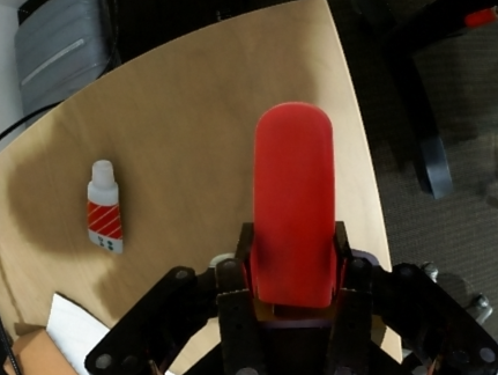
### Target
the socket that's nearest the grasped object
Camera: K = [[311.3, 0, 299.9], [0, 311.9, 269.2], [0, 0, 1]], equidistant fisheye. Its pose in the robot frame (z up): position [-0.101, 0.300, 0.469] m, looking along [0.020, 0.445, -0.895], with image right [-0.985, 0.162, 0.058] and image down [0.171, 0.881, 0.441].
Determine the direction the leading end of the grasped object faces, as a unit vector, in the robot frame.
[0.15, 0.97, -0.19]
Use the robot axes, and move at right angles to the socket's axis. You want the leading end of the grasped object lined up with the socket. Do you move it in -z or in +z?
+z
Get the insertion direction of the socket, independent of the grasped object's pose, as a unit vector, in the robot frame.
[0.14, 0.96, -0.25]
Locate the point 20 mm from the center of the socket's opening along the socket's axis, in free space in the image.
[311, 276]
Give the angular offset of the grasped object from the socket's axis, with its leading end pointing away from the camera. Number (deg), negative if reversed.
-3.5
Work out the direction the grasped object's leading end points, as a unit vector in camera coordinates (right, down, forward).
[0.00, 0.80, 0.60]
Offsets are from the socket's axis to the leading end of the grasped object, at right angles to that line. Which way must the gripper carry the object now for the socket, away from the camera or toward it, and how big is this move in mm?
Toward the camera, 1.8 mm.
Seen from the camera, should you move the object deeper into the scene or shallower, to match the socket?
Shallower
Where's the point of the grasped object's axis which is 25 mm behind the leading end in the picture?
[295, 258]
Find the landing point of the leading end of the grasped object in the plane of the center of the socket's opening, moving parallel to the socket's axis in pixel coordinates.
[295, 299]
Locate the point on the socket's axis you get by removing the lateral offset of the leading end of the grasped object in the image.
[310, 296]
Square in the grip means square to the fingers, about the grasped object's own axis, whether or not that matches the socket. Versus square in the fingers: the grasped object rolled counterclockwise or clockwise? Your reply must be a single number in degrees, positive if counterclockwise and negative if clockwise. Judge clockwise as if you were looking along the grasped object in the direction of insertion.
-9.2
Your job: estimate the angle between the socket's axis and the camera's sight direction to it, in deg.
43.5°
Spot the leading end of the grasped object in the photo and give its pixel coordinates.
[295, 293]
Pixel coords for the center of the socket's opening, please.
[310, 301]
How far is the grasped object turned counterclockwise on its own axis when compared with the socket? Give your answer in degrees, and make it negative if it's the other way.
-11.4
